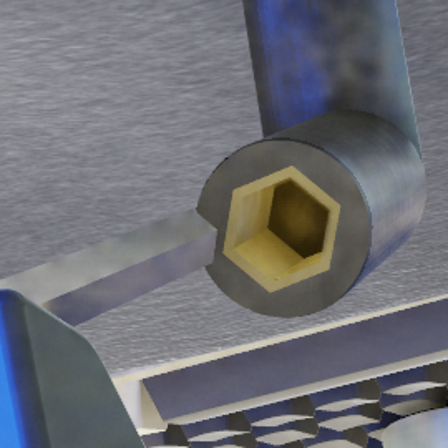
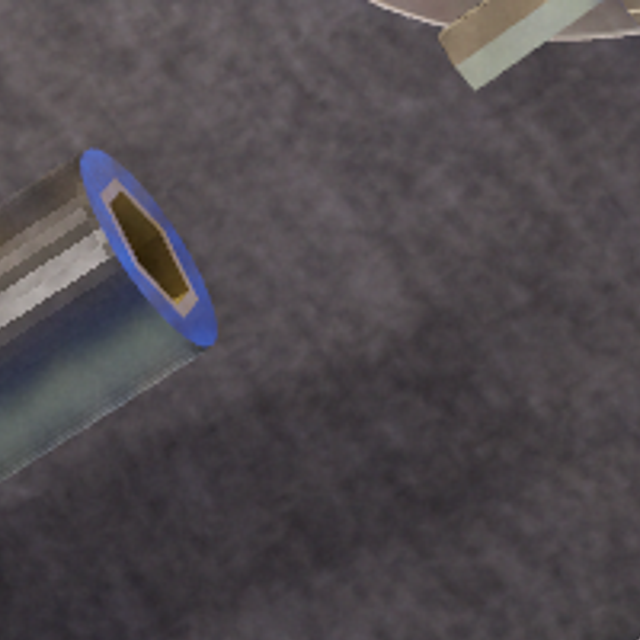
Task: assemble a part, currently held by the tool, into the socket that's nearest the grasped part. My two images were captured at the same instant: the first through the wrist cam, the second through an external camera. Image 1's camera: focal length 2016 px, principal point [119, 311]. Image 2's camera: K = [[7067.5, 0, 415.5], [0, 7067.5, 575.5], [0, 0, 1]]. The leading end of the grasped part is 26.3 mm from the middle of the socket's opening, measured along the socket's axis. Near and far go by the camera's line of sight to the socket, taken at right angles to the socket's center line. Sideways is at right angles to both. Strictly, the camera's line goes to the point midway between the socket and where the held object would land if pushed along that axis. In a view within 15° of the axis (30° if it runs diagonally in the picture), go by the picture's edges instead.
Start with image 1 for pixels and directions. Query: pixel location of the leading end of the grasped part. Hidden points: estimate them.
[188, 240]

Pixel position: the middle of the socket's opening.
[281, 229]

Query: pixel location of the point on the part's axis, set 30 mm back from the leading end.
[43, 300]

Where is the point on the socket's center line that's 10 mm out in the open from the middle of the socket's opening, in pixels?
[256, 245]

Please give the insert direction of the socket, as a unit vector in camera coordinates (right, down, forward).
[0.30, -0.18, 0.94]

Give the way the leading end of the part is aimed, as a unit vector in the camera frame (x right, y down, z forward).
[0.36, -0.17, 0.92]

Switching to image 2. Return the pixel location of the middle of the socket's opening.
[149, 247]

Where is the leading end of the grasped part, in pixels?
[457, 61]

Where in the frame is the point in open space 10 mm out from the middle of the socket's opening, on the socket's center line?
[260, 176]

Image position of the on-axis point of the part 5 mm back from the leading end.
[513, 22]

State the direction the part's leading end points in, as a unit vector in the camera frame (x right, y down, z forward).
[-0.80, 0.55, 0.22]

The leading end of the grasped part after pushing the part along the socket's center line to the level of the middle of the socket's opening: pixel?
[164, 249]

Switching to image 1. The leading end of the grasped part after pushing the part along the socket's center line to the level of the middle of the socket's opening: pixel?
[262, 200]

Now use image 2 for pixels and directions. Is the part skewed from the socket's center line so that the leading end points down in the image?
Yes

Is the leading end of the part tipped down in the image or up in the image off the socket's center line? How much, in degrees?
Down, 2 degrees

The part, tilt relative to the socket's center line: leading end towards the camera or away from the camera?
Towards

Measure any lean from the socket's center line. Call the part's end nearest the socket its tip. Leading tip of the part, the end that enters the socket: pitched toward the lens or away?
Toward the lens

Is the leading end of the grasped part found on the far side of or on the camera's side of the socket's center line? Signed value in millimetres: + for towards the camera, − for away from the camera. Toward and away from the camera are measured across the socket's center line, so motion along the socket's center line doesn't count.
-3.1

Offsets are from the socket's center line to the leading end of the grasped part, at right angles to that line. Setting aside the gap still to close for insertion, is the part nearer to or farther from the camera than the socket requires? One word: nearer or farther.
farther

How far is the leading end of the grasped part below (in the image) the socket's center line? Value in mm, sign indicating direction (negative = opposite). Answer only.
+0.7

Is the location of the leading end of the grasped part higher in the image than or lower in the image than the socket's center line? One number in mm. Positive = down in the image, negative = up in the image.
+0.7

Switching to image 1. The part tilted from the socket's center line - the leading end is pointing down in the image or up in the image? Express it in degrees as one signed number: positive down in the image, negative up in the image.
+2

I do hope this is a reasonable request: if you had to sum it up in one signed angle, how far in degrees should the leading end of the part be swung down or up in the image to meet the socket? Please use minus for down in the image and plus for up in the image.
+2°
